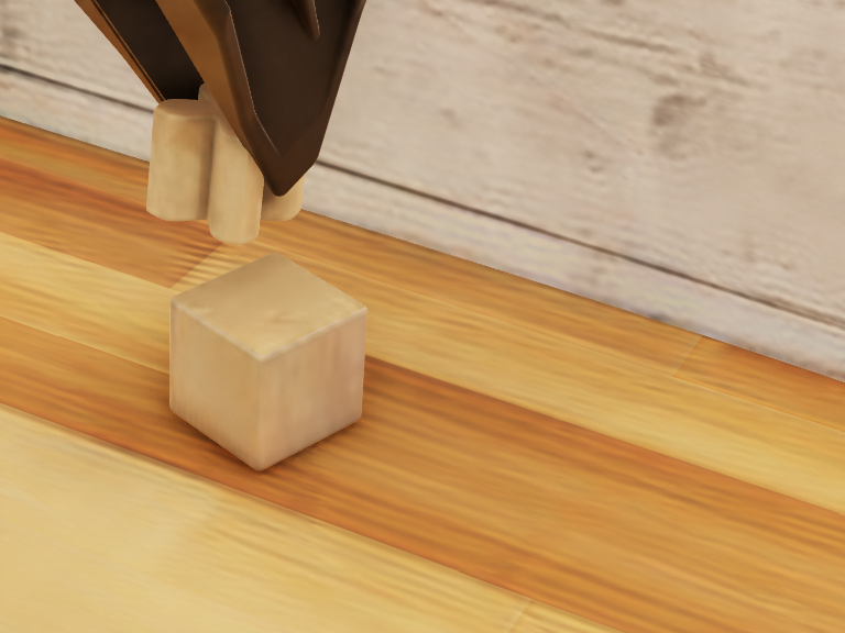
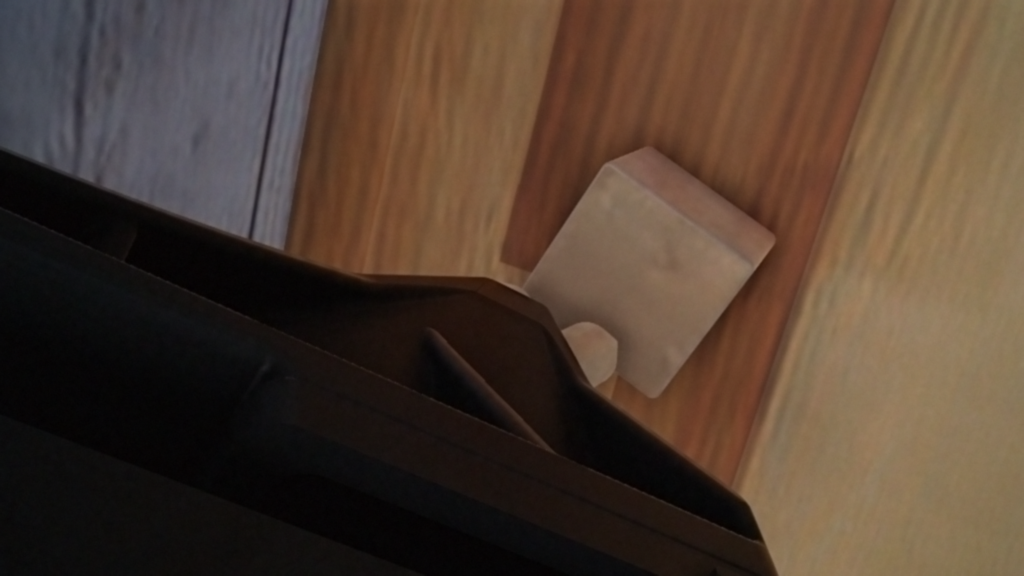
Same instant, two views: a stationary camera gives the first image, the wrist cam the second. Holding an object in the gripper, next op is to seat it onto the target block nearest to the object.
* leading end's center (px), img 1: [223, 212]
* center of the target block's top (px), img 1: [269, 300]
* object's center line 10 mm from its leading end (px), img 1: [227, 170]
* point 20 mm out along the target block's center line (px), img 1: [271, 218]
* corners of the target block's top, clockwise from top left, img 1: [167, 295], [275, 247], [370, 305], [261, 357]
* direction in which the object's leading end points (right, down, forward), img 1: [-0.13, 0.88, 0.46]
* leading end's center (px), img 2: [536, 373]
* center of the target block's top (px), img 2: [629, 283]
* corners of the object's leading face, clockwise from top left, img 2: [493, 273], [629, 334], [579, 474], [451, 408]
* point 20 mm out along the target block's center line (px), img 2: [596, 311]
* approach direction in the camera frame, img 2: [0.35, -0.21, 0.91]
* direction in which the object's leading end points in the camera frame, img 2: [0.45, -0.16, 0.88]
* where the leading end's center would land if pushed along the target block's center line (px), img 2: [558, 354]
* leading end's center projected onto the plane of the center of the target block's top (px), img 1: [222, 259]
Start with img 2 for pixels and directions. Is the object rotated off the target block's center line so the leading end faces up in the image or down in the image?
down
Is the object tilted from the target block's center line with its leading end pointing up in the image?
no
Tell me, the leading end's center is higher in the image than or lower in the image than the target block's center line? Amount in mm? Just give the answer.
13.8 mm lower
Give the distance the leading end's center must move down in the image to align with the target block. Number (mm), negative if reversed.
-13.8
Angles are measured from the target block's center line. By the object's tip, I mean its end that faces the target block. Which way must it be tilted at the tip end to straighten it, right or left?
left
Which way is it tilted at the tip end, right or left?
right
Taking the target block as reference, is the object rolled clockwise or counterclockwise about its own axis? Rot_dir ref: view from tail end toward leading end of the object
counterclockwise
